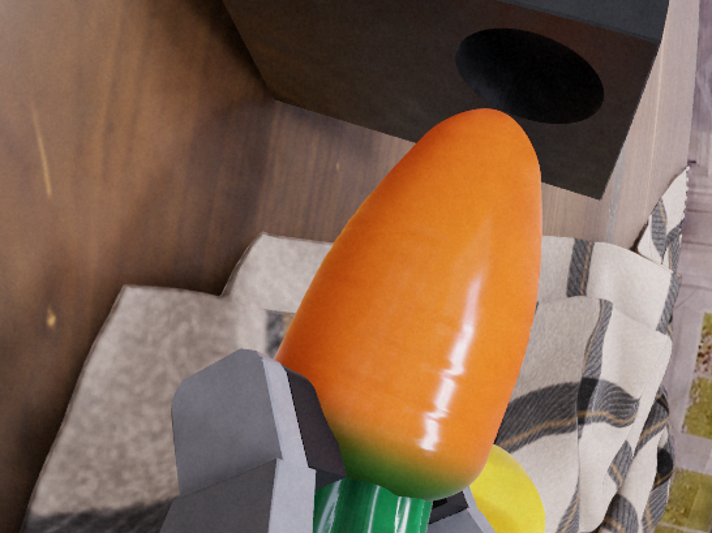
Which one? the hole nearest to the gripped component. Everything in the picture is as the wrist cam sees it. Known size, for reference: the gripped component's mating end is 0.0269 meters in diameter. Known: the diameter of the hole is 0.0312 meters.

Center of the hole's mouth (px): (528, 79)
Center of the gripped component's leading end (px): (498, 115)
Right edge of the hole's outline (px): (600, 107)
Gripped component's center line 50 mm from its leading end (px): (402, 354)
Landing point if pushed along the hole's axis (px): (511, 82)
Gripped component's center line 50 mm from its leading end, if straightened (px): (401, 354)
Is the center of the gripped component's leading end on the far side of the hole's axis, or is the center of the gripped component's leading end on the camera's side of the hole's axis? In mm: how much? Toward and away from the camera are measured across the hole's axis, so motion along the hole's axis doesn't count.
Far side, 3.0 mm
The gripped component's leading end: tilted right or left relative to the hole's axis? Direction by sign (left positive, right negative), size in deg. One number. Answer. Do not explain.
0.2
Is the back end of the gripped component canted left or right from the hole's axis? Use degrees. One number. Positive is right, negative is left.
0.2
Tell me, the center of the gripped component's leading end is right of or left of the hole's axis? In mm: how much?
Left, 3.1 mm
